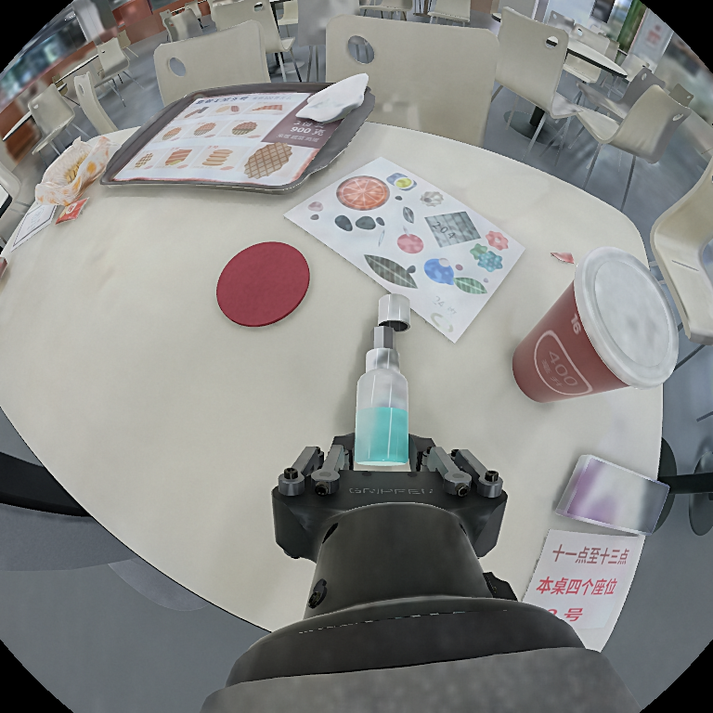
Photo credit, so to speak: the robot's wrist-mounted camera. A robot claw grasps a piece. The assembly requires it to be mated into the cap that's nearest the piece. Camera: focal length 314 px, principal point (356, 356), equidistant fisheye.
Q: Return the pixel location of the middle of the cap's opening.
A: (394, 326)

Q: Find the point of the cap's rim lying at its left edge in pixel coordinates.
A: (380, 326)

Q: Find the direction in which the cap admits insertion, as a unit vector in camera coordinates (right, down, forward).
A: [0.05, -0.95, 0.30]

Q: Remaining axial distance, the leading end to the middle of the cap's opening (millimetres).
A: 4 mm

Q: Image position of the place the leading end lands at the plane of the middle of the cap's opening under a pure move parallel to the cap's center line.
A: (383, 327)

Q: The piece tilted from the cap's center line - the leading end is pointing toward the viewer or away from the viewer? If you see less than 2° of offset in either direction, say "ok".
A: Away

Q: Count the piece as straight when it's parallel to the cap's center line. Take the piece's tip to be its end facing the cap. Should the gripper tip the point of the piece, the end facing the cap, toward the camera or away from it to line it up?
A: Toward the camera

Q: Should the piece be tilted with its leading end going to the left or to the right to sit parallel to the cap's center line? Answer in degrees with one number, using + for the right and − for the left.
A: 1

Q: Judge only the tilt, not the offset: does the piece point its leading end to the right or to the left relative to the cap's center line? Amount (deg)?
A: Left, 1°

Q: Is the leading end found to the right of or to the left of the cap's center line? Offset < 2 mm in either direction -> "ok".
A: Left
